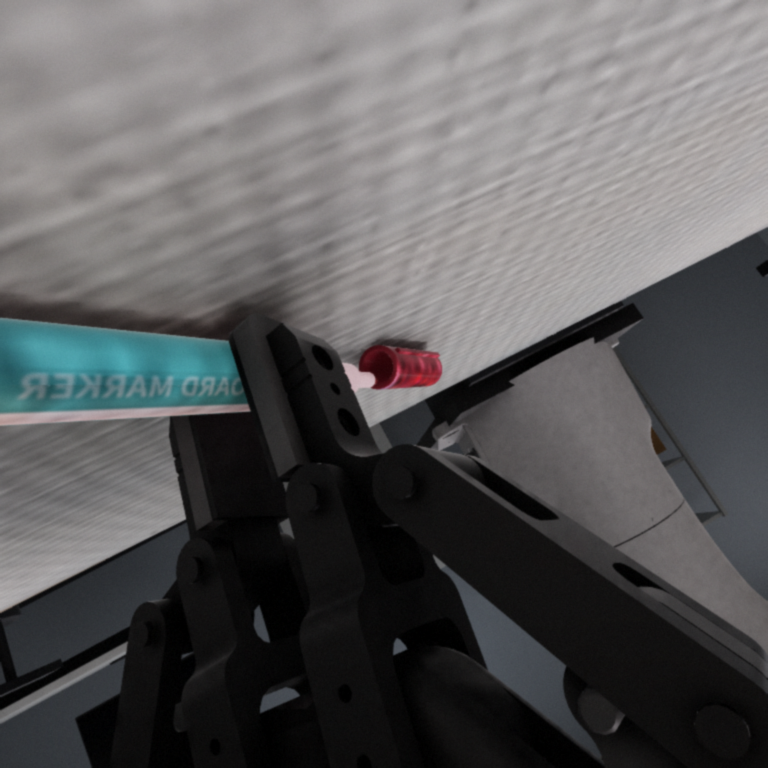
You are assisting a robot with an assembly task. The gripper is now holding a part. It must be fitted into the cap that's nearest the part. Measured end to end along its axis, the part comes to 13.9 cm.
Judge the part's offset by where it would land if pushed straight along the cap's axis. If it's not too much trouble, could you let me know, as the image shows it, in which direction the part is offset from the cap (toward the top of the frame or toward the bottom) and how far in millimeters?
Toward the bottom of the frame, 4.5 mm
